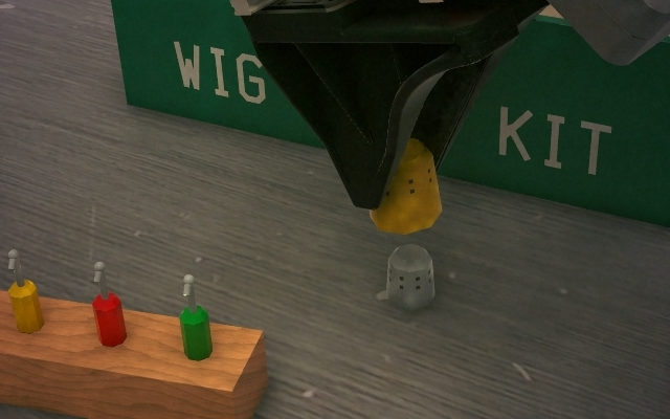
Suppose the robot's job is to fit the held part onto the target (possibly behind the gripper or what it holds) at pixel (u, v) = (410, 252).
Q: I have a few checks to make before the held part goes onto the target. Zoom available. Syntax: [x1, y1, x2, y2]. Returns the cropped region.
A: [330, 160, 500, 330]
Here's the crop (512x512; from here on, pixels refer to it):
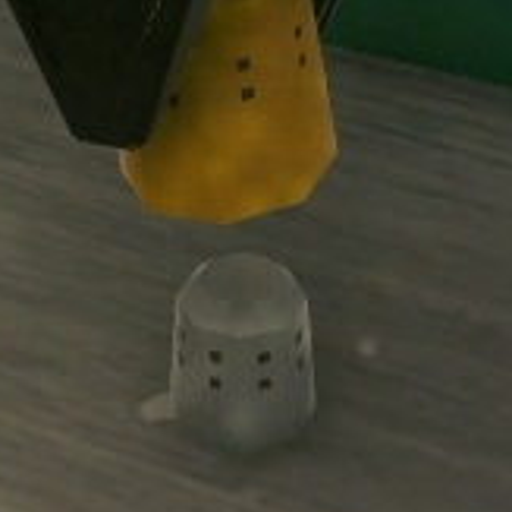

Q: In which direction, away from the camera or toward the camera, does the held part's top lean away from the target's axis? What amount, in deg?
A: away, 1°

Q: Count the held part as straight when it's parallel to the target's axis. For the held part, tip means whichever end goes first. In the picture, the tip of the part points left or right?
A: right

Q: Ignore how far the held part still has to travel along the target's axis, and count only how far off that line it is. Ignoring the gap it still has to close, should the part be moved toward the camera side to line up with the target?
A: No
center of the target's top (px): [241, 277]
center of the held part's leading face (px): [228, 163]
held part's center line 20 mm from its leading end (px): [210, 26]
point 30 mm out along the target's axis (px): [239, 79]
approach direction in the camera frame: [0.04, 0.83, 0.56]
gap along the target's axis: 18.4 mm
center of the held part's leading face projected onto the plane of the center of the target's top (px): [230, 283]
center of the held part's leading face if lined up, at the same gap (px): [240, 157]
